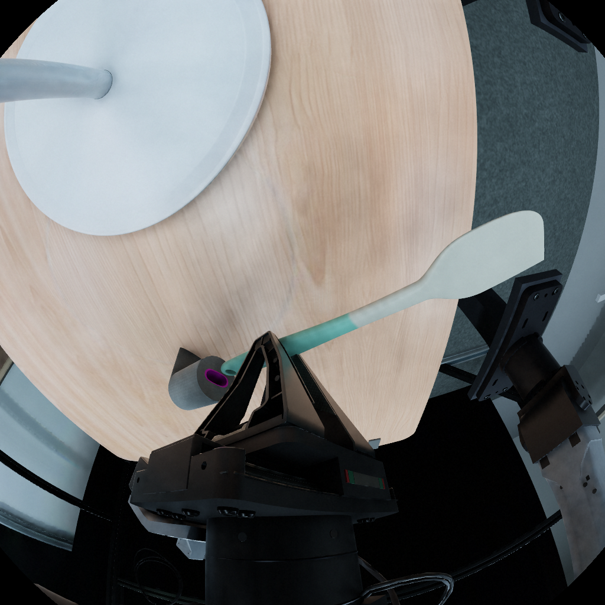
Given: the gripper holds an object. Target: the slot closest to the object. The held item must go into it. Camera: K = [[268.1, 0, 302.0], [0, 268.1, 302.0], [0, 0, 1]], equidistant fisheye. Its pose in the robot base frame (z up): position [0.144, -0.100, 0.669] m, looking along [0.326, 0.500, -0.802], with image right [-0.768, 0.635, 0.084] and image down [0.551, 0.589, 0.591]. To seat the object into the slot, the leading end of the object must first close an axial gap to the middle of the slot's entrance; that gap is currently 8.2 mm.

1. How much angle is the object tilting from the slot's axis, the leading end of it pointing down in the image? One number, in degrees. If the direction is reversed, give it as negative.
-1.7
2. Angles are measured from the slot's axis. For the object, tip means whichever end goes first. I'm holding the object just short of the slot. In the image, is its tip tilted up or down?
Up
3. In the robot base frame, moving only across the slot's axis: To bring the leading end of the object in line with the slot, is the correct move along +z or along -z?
+z
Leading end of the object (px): [224, 371]
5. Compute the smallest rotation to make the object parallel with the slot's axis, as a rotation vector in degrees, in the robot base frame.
[0, -1, 1]
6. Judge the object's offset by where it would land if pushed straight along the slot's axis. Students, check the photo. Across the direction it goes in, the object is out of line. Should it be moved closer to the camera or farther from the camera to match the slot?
Closer
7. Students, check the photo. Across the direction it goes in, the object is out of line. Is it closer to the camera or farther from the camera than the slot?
Farther
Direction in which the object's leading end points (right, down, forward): [-0.78, 0.39, 0.48]
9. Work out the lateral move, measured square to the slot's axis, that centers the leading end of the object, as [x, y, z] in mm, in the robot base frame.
[0.7, 0.1, 3.5]
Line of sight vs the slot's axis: 37.5 degrees
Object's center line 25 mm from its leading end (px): [247, 362]
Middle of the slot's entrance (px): [216, 378]
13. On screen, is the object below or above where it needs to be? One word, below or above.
above
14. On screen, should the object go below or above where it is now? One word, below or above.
below
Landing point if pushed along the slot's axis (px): [217, 374]
